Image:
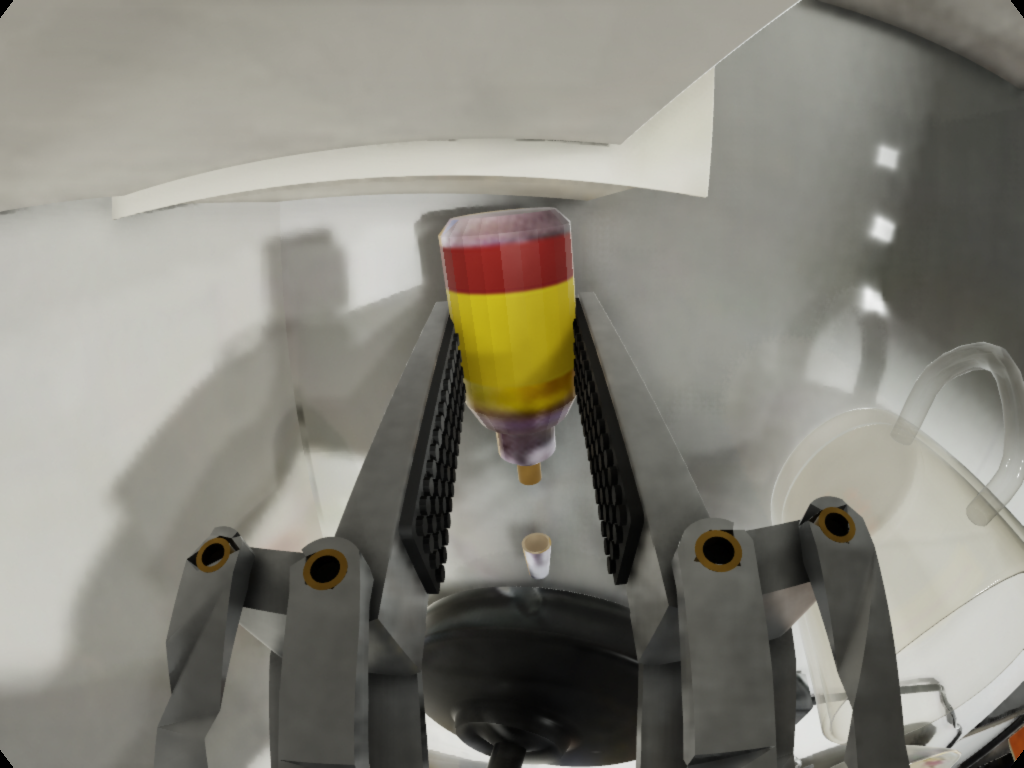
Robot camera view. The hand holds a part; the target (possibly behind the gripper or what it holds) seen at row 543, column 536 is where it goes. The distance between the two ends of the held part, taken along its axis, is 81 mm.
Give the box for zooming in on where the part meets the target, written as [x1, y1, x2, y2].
[380, 360, 630, 610]
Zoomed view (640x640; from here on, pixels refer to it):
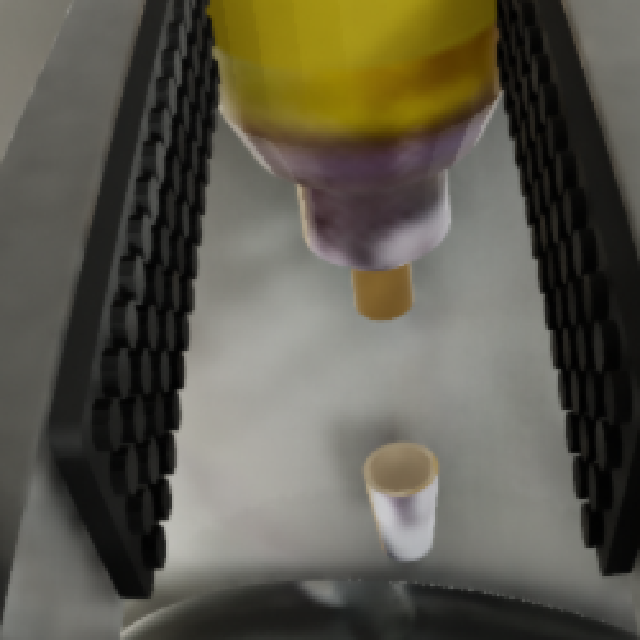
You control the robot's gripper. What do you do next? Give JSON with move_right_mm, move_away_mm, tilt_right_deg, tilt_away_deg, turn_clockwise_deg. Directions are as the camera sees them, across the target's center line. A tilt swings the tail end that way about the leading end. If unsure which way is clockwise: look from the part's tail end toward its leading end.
{"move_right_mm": 0.2, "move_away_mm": -0.2, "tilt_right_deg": 0, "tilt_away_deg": 1, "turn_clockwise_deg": 0}
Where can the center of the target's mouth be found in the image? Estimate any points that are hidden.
[400, 468]
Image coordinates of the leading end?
[384, 301]
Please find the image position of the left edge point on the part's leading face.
[354, 304]
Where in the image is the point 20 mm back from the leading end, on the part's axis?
[370, 165]
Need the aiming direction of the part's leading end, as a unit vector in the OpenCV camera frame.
[0.10, 0.90, 0.43]
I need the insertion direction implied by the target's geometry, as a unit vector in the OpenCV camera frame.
[0.09, 0.90, 0.42]
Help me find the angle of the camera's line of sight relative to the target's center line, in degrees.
44
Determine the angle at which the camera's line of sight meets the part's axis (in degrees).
52
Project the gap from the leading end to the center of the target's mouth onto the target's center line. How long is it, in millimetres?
30.0 mm
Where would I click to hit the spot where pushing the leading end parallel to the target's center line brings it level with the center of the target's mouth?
[399, 468]
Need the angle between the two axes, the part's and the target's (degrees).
1
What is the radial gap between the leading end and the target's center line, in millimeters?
0.3
